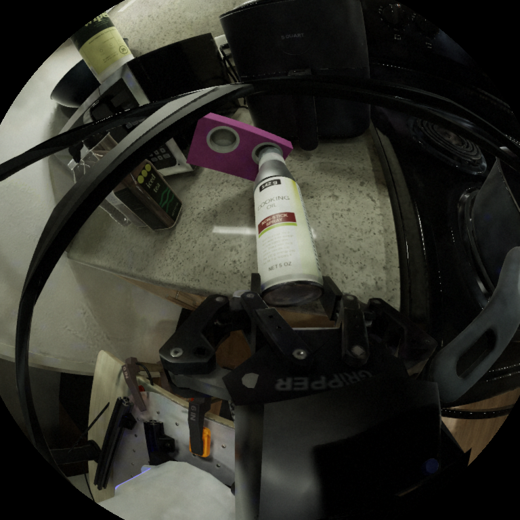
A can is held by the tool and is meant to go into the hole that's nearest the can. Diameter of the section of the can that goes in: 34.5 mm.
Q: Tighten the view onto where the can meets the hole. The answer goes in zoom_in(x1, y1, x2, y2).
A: zoom_in(200, 130, 310, 240)
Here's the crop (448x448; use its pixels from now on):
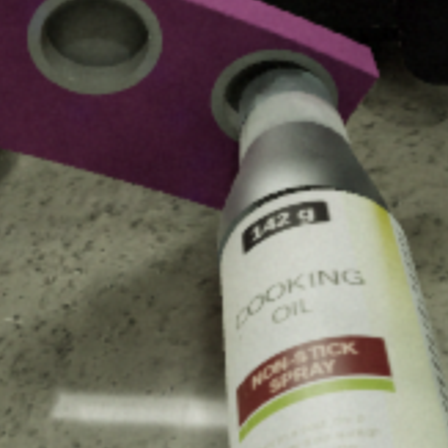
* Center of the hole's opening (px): (274, 102)
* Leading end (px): (285, 106)
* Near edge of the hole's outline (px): (268, 59)
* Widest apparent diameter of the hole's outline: 103 px
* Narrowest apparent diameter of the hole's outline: 82 px
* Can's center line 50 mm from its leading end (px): (299, 183)
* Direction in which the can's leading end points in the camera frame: [-0.05, -0.86, 0.51]
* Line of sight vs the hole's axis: 33 degrees
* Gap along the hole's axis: 0.1 cm
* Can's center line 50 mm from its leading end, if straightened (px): (297, 192)
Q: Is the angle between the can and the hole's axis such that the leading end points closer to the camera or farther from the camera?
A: Farther
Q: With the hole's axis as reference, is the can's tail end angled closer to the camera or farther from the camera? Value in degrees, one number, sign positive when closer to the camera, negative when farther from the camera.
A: +4
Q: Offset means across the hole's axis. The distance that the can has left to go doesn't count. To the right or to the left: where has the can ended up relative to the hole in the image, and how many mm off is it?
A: To the right, 4 mm
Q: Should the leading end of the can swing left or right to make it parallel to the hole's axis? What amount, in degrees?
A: Right, 1 degree
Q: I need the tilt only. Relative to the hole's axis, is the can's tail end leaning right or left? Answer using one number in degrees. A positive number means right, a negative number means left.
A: +1
